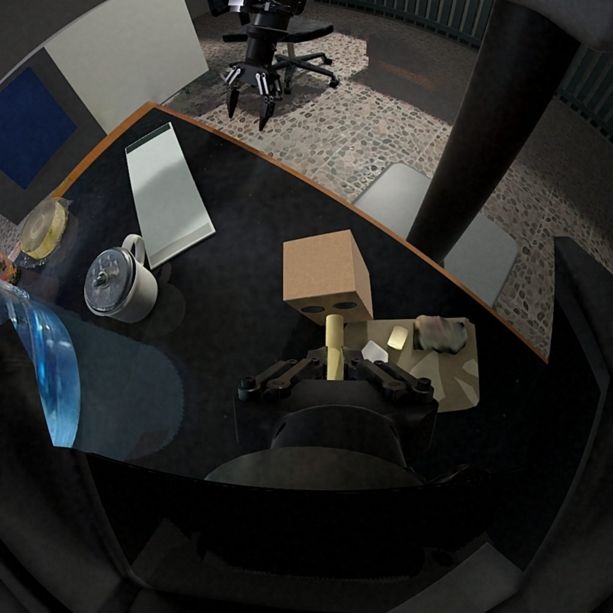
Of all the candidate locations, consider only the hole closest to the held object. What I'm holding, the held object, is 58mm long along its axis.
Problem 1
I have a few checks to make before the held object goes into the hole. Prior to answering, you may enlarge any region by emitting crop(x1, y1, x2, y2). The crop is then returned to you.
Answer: crop(290, 270, 390, 370)
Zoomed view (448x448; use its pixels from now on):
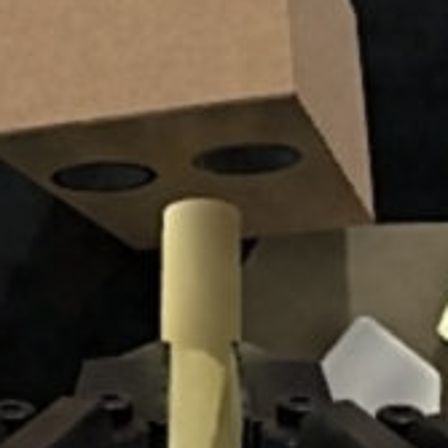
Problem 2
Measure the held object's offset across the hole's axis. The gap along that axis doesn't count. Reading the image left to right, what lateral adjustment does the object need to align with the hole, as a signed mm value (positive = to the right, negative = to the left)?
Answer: +8.9 mm
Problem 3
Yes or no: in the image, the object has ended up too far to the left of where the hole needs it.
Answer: Yes
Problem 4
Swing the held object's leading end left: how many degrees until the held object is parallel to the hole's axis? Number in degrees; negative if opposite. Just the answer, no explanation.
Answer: 3
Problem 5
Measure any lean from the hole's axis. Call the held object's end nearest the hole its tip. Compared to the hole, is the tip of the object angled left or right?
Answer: Right.
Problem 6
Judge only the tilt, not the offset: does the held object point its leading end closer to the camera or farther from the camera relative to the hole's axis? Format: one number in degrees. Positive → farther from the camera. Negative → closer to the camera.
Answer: 8
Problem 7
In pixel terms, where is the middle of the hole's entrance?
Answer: x=247, y=159
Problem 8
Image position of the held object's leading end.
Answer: x=201, y=213
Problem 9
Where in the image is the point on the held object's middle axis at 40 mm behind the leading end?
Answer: x=199, y=426
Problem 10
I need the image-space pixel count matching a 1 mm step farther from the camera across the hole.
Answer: 1.5
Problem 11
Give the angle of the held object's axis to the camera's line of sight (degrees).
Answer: 68°
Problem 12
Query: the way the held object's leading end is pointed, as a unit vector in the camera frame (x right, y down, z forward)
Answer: [0.04, -0.91, 0.40]
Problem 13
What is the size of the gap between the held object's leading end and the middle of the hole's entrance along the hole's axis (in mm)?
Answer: 9.6 mm
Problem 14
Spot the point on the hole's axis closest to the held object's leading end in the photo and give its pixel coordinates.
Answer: x=250, y=210
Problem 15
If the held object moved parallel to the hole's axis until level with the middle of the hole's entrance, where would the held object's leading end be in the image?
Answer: x=199, y=162
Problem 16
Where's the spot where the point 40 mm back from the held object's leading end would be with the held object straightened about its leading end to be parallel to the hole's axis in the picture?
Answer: x=211, y=430
